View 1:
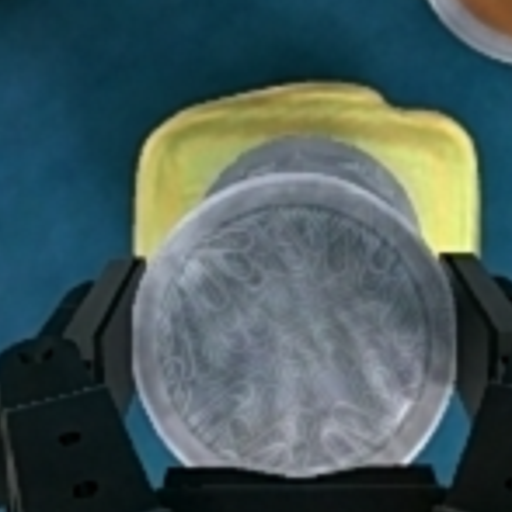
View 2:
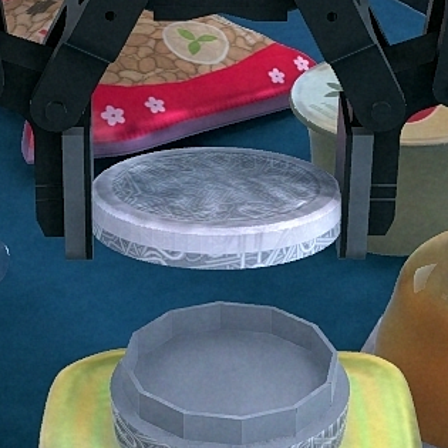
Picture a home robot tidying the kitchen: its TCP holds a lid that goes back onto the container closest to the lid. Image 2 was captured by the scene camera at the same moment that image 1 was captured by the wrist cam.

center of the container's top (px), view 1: [307, 261]
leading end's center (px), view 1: [293, 325]
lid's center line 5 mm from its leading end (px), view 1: [293, 332]
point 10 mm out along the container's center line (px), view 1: [308, 275]
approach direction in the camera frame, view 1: [0.02, -0.08, 1.00]
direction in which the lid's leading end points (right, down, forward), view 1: [0.02, 0.07, 1.00]
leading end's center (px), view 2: [216, 222]
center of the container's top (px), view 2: [230, 357]
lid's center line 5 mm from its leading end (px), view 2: [216, 203]
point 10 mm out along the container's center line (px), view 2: [231, 324]
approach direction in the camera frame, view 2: [-0.03, 0.88, 0.47]
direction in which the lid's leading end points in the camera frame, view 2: [-0.02, 0.94, 0.33]
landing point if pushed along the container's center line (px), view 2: [215, 357]
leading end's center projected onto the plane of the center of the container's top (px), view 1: [291, 260]
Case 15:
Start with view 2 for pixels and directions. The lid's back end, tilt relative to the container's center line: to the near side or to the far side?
far side
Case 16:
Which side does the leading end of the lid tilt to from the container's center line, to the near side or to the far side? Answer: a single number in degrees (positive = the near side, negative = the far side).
8
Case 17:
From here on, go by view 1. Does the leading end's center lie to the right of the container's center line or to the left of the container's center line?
left
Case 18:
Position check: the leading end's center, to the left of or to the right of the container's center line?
left
